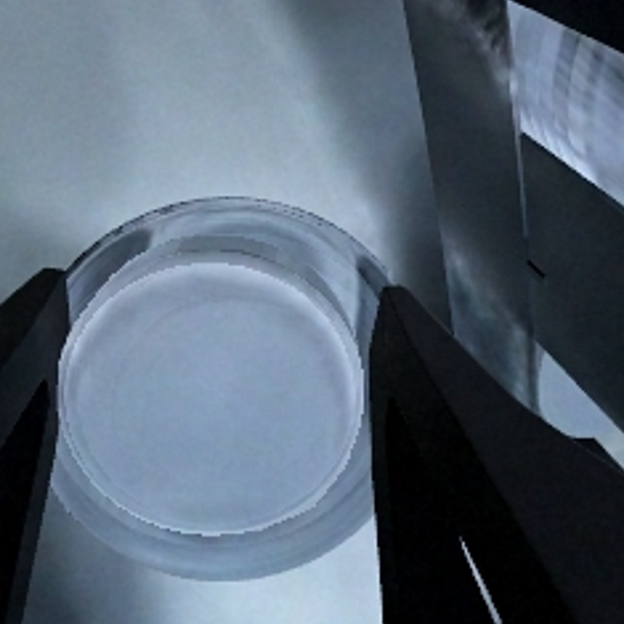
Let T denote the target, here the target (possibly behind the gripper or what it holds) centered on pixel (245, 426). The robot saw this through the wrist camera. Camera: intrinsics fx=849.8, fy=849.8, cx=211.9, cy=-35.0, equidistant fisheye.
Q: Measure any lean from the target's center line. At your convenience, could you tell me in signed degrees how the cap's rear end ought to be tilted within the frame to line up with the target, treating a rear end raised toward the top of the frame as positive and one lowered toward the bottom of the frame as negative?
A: +7°
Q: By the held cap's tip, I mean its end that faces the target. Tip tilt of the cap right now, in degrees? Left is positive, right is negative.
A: -3°
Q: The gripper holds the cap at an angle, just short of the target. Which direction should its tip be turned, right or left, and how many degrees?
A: Left, 3 degrees
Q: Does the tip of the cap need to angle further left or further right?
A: Further left
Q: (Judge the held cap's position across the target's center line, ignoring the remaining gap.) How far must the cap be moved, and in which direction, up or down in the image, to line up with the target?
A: 10 mm down
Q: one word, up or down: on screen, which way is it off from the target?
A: up
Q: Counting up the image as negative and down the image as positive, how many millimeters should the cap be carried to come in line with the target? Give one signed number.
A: +10 mm
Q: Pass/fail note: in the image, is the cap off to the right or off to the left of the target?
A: Off to the left
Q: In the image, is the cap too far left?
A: Yes
